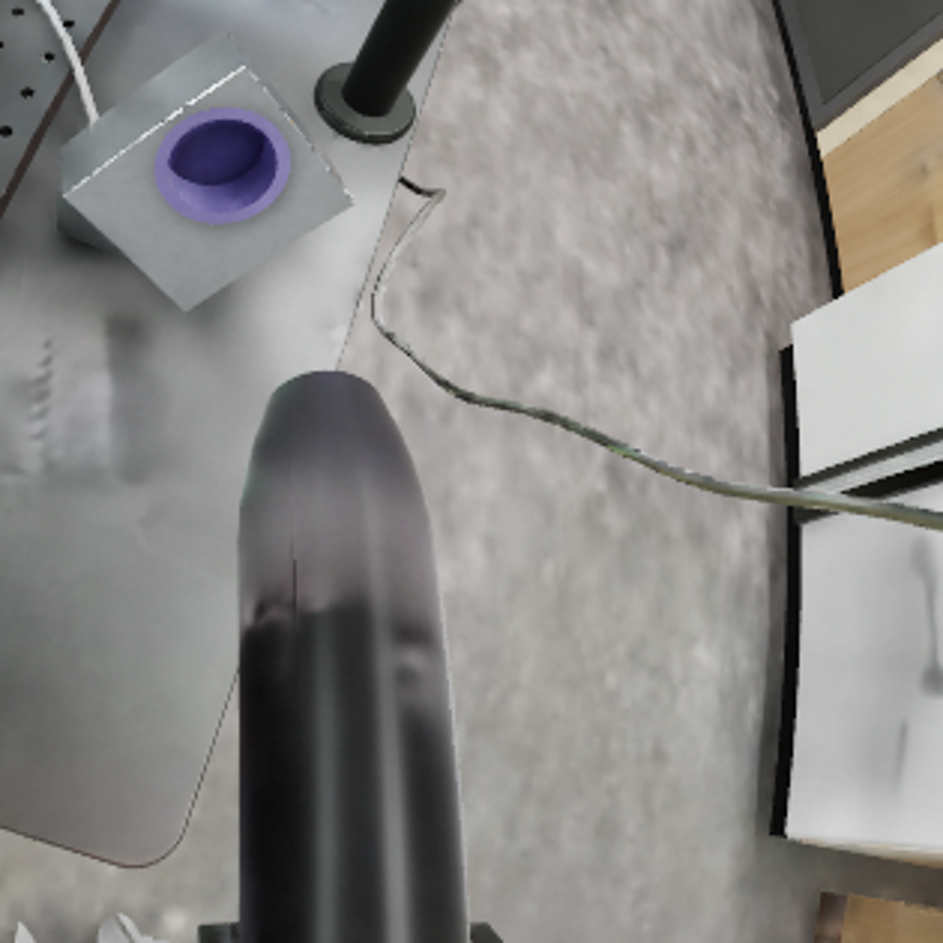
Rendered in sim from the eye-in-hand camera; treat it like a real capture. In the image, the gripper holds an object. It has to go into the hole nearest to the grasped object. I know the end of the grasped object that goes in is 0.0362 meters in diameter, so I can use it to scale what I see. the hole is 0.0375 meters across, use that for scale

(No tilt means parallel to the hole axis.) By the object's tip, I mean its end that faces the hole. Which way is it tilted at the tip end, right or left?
right

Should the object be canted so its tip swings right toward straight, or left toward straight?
Left

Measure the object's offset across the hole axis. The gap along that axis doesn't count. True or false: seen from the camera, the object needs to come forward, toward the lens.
False

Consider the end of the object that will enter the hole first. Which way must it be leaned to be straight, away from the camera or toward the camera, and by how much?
Away from the camera, 8°

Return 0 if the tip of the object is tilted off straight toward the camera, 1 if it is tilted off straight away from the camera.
0
